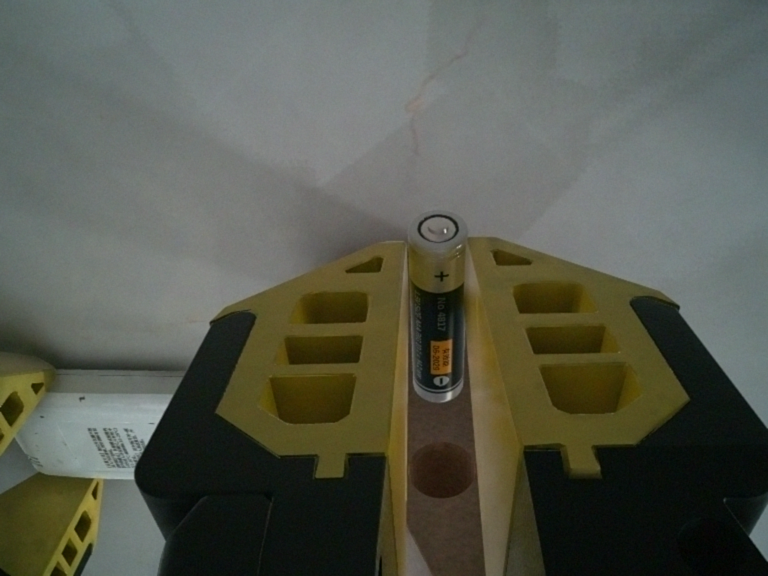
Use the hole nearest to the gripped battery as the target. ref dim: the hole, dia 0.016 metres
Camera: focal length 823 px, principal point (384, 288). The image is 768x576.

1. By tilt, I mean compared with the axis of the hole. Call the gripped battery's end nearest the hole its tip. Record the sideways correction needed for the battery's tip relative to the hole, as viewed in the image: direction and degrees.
Right, 2°
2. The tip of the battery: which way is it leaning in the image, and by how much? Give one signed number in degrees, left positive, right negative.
2°
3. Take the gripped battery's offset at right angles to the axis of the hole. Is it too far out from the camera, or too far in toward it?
Too far in toward the camera, 3.2 mm.
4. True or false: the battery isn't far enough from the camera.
True
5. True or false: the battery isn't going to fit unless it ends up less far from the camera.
False
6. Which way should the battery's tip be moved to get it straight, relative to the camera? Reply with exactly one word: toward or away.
toward
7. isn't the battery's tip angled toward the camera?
no
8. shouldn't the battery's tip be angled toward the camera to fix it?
yes
